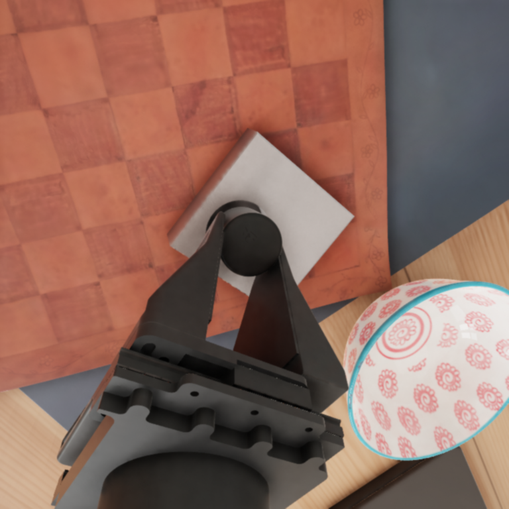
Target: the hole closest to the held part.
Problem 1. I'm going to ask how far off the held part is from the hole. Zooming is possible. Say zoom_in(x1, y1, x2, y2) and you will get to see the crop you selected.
zoom_in(170, 180, 280, 290)
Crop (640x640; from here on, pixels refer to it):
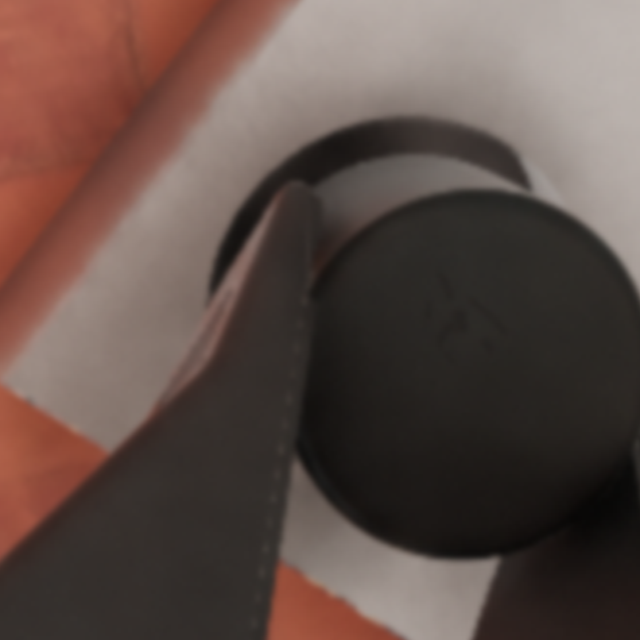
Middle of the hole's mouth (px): [399, 304]
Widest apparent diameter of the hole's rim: 386 px
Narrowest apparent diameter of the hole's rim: 354 px
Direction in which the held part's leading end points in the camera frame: [-0.25, -0.23, 0.94]
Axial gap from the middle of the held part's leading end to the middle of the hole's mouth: 4.5 mm
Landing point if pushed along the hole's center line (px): [396, 306]
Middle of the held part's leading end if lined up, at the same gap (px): [411, 321]
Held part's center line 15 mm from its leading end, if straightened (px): [453, 383]
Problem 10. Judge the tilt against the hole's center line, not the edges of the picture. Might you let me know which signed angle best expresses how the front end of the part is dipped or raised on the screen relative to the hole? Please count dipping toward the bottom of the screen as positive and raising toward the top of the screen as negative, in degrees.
+8°
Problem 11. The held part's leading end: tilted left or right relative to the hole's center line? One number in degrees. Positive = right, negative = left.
1
